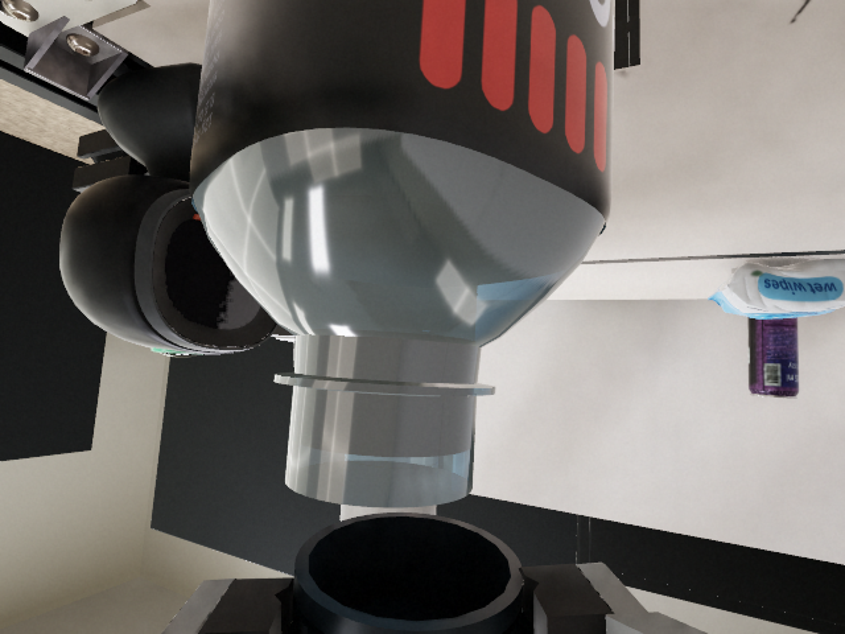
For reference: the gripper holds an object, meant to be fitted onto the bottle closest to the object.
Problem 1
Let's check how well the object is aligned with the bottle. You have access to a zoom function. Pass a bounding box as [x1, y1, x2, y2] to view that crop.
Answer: [230, 174, 690, 634]
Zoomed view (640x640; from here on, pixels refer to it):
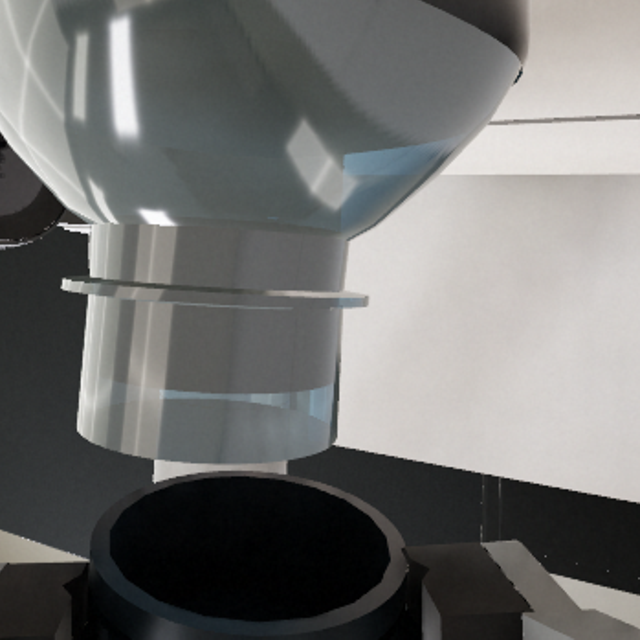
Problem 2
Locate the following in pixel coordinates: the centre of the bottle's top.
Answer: (209, 425)
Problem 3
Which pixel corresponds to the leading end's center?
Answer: (250, 532)
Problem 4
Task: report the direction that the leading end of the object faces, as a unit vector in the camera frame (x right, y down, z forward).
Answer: [0.06, -1.00, 0.00]
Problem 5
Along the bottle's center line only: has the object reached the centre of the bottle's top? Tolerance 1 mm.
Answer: No
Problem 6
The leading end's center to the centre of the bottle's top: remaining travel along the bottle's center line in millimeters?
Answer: 13 mm
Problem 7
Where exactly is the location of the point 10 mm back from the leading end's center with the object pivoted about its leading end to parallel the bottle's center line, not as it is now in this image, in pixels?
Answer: (245, 617)
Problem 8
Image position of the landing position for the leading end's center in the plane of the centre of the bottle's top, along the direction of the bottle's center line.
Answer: (256, 427)
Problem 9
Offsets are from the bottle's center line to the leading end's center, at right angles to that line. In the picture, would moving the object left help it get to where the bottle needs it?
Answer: Yes
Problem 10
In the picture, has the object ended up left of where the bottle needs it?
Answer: No
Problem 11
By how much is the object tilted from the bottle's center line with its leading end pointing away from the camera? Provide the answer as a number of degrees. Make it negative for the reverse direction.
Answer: -6
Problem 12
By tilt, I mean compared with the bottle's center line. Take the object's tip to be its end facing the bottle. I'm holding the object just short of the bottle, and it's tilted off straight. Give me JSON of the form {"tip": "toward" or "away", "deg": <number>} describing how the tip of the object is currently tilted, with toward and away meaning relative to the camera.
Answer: {"tip": "toward", "deg": 6}
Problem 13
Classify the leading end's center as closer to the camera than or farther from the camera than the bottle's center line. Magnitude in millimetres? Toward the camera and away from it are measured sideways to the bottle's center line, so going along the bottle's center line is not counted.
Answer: 0 mm
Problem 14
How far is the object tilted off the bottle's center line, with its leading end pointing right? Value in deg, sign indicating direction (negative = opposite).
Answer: 0
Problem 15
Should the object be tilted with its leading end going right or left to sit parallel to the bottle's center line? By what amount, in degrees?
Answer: 0°
